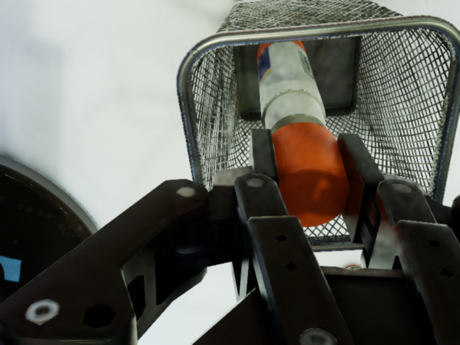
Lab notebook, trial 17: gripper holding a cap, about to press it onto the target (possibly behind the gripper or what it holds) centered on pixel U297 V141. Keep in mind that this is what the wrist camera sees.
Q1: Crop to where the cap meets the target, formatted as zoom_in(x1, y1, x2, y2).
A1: zoom_in(240, 50, 390, 200)
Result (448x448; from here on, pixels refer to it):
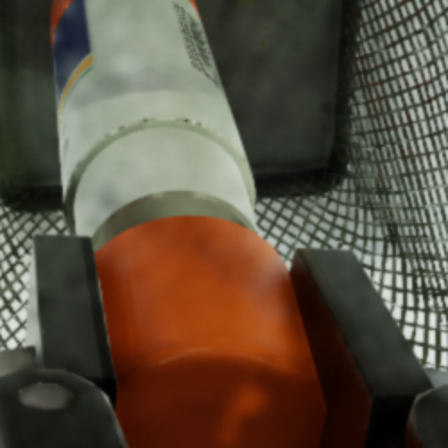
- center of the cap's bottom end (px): [180, 308]
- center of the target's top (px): [172, 273]
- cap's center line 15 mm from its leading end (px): [193, 386]
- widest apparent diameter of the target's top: 187 px
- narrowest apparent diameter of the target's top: 155 px
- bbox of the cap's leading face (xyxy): [68, 214, 293, 394]
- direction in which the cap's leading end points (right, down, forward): [0.01, -0.62, 0.78]
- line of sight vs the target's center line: 30.4 degrees
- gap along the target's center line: 11.8 mm
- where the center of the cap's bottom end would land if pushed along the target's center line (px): [170, 262]
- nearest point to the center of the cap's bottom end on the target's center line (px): [182, 320]
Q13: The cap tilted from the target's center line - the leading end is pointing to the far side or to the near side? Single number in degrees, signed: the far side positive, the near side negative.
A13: -4.9
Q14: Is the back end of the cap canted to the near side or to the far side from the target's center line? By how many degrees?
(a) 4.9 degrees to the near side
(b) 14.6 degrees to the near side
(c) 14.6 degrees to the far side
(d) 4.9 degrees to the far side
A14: d
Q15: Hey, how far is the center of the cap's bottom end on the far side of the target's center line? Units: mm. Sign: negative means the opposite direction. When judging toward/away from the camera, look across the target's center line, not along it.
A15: -1.7
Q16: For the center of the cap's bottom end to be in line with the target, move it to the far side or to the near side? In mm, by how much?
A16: 1.7 mm to the far side
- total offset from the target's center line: 1.7 mm
